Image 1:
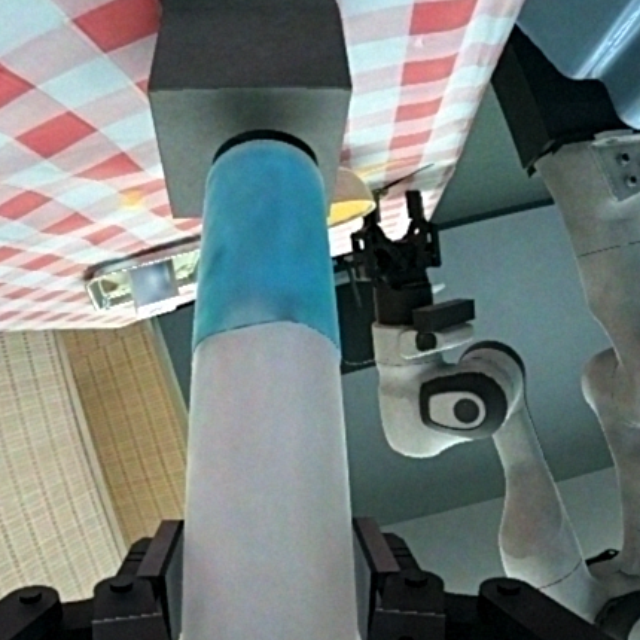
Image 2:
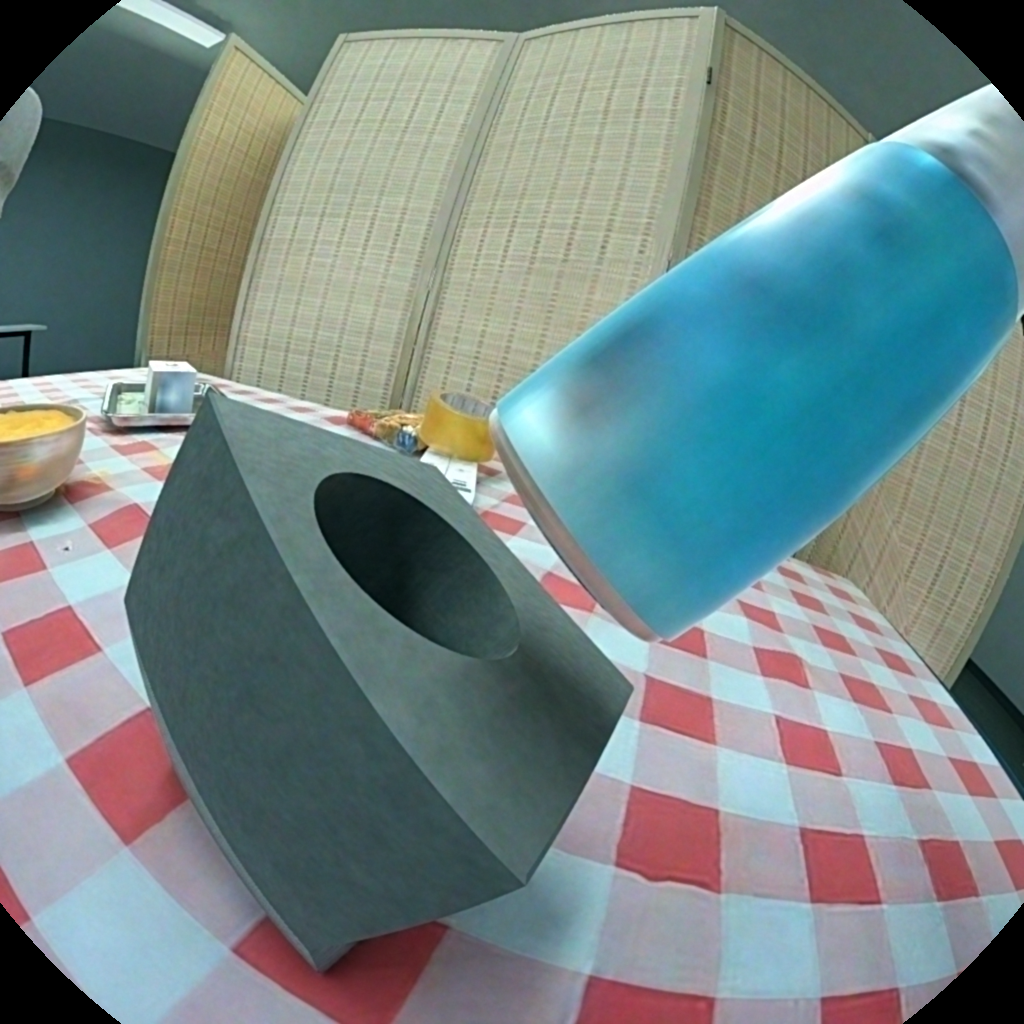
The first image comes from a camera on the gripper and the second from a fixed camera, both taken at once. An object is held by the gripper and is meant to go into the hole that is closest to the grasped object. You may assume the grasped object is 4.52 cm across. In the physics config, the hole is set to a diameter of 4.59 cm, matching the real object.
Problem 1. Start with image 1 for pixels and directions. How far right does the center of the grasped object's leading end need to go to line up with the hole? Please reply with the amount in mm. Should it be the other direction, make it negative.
0.2
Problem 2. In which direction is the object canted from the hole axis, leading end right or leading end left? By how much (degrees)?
0°
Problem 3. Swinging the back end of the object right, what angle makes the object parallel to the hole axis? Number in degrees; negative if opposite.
0
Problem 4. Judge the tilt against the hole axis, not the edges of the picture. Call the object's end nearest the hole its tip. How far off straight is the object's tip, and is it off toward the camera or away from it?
10°, away from the camera
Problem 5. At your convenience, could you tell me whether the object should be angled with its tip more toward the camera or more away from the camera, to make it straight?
Toward
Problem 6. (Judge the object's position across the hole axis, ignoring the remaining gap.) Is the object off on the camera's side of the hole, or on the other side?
the camera's side
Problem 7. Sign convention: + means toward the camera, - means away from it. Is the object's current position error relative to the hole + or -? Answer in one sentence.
The error is +.
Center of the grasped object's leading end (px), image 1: (264, 181)
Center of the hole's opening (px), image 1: (264, 166)
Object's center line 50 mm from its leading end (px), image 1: (265, 275)
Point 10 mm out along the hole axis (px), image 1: (264, 183)
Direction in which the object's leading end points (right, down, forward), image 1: [-0.02, -0.91, 0.42]
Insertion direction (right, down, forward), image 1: [-0.02, -0.97, 0.26]
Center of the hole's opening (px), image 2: (425, 556)
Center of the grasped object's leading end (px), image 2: (571, 529)
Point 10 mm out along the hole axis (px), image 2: (460, 516)
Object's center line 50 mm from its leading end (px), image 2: (811, 346)
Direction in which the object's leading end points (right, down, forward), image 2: [-0.77, 0.58, 0.26]
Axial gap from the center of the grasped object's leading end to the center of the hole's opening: 22.3 mm
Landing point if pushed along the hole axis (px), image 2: (479, 622)
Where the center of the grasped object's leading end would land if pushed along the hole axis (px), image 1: (264, 142)
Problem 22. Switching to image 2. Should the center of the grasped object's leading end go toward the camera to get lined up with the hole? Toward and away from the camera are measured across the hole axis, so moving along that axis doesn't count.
No
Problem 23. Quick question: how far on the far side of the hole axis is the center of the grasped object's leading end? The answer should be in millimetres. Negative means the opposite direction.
-4.7
